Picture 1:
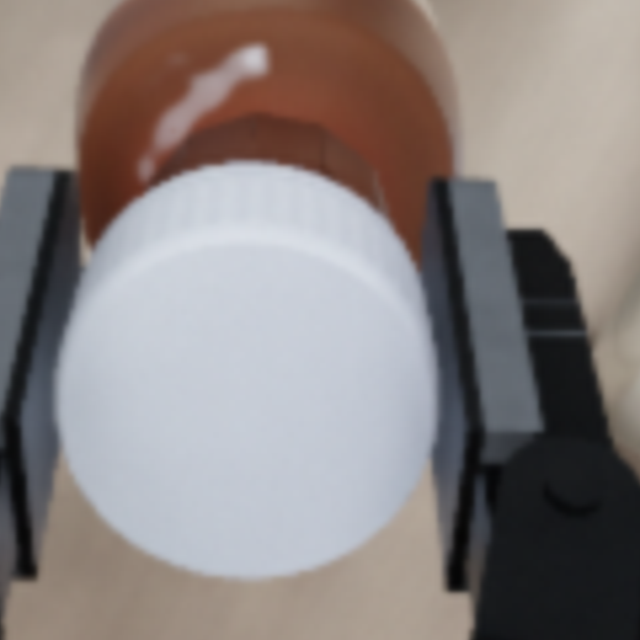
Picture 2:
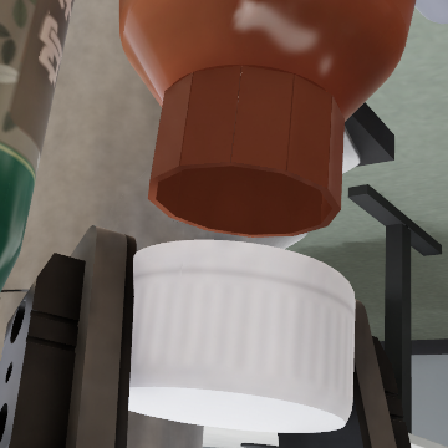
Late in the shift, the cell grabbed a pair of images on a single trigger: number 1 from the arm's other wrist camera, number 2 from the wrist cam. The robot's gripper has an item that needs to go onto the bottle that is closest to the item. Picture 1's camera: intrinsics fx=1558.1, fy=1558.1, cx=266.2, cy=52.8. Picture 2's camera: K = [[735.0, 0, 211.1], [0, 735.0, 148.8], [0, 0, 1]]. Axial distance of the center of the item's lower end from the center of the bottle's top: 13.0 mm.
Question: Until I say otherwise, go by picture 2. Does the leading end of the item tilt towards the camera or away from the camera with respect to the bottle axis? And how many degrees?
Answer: 2° away
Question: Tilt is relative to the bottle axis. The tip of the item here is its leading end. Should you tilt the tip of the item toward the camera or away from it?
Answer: toward
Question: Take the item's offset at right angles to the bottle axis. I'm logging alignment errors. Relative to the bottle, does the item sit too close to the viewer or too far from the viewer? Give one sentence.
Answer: It sits too far from the viewer.
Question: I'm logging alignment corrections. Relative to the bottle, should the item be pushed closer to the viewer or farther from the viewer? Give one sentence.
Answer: It should be pushed closer to the viewer.
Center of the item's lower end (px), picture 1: [250, 321]
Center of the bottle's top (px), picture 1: [262, 286]
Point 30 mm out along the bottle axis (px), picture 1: [256, 405]
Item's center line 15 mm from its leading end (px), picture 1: [247, 387]
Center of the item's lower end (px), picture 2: [236, 280]
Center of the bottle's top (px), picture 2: [242, 204]
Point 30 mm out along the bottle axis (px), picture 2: [223, 385]
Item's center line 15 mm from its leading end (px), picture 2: [226, 373]
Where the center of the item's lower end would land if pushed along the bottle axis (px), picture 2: [243, 207]
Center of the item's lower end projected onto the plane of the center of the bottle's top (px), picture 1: [253, 276]
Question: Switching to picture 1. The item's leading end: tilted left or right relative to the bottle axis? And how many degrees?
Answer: 1° left
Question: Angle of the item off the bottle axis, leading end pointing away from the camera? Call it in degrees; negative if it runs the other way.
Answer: -1
